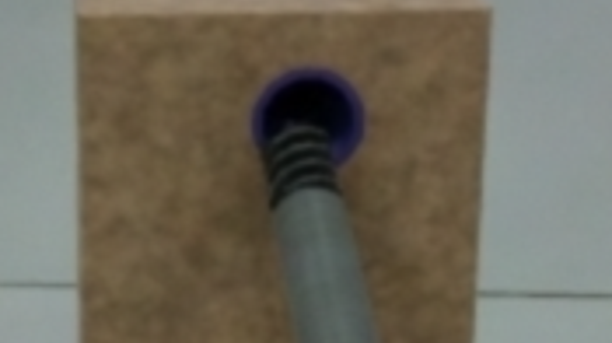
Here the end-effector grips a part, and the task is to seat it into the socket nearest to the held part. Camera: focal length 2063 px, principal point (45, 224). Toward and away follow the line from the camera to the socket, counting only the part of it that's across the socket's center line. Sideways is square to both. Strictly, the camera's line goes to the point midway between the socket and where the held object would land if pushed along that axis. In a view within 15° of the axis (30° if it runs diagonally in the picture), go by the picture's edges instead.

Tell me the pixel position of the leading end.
(292, 137)
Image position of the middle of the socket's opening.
(308, 122)
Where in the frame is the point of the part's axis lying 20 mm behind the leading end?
(313, 230)
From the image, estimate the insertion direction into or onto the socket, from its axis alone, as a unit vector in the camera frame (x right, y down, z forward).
[0.00, -0.33, 0.95]
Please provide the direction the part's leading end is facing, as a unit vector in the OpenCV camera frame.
[-0.05, -0.66, 0.75]
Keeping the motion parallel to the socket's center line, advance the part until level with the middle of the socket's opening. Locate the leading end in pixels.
(289, 128)
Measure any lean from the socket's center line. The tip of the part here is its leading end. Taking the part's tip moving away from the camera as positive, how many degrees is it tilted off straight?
-22°
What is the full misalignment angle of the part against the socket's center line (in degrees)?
23
